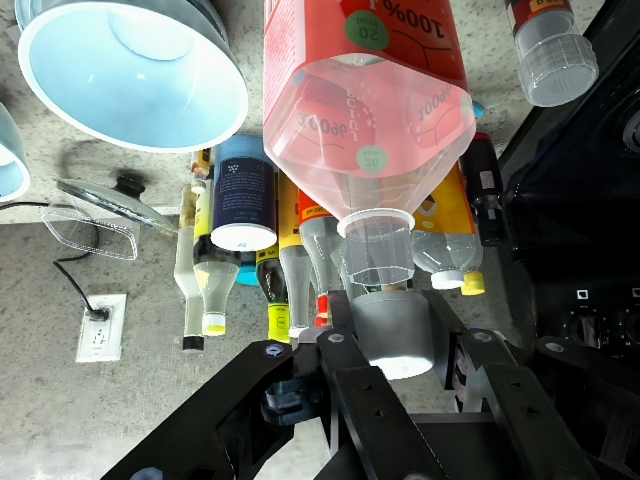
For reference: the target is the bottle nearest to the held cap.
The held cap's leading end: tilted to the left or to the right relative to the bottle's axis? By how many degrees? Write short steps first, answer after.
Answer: Leading end at [385, 308]
20 mm back along its center line: [392, 359]
If it were straight, that would be at [390, 361]
The difference has a component of 1.4 px to the right
At about 2.76 px/mm, that's 1.4 / 2.76 = 0.5 mm
Its rear end leans asin(0.5 / 20) = 1° that way, so its leading end points to the left
=> 1° left
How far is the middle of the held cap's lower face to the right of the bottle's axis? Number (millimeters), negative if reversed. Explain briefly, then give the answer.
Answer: Leading end at [385, 308], bottle at [381, 276]
Gap along the axis ≈ 12.8 mm
Pushed straight on, it lands at [381, 276]
Its miss has a component of 0.6 px to the right
Scale that way ≈ 2.52 px/mm
Offset = 0.6 / 2.52 = 0.2 mm
=> 0.2
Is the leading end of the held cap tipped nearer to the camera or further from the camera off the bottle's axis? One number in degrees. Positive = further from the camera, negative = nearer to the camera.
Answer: 11
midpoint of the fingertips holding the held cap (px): [381, 311]
